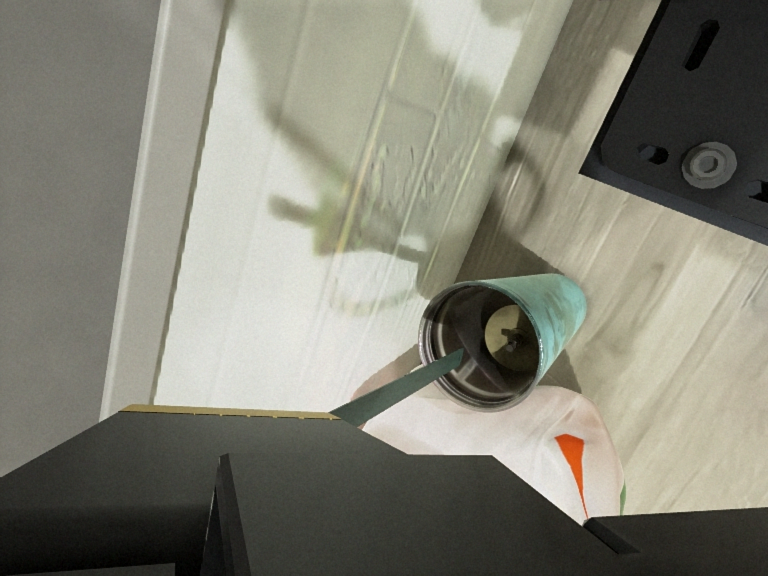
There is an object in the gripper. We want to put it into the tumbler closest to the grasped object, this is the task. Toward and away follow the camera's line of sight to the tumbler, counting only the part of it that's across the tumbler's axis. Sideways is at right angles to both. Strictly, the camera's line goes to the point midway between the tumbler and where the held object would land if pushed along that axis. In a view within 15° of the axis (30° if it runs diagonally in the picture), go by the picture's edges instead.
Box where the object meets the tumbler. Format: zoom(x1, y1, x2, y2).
zoom(320, 260, 560, 500)
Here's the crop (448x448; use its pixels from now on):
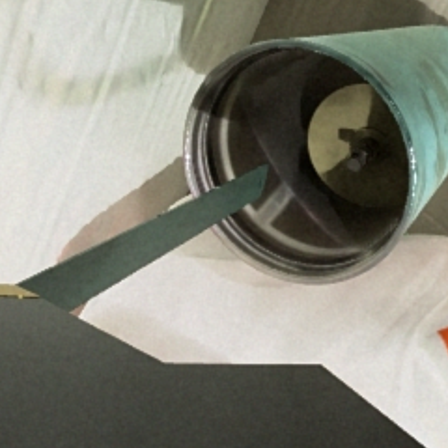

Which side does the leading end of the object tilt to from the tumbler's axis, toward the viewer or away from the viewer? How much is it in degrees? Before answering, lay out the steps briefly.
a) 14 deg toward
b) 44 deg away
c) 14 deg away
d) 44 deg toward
Leading end at (265, 177)
50 mm back along its center line: (228, 197)
If it were straight, that would be at (200, 214)
The difference has a component of 30.3 px toward the viewer
At about 2.59 px/mm, that's 30.3 / 2.59 = 11.7 mm
Its tail end leans asin(11.7 / 50) = 14° that way, so its leading end points away from the viewer
Answer: c

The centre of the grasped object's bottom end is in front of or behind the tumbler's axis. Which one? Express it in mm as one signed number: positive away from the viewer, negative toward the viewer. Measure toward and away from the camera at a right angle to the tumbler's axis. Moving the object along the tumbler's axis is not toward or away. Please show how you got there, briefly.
Leading end at (265, 177), tumbler at (290, 163)
Gap along the axis ≈ 4.9 mm
Pushed straight in, it lands at (270, 174)
Its miss has a component of 22.0 px away from the viewer
Scale that way ≈ 2.37 px/mm
Offset = 22.0 / 2.37 = 9.3 mm
Answer: 9.3

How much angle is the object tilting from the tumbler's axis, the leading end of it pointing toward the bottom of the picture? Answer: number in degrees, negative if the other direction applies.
0
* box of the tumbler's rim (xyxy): [187, 46, 409, 278]
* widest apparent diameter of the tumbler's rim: 242 px
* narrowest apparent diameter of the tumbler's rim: 211 px
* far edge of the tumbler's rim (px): (204, 213)
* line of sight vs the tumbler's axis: 28 deg
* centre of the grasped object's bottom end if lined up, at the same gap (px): (285, 167)
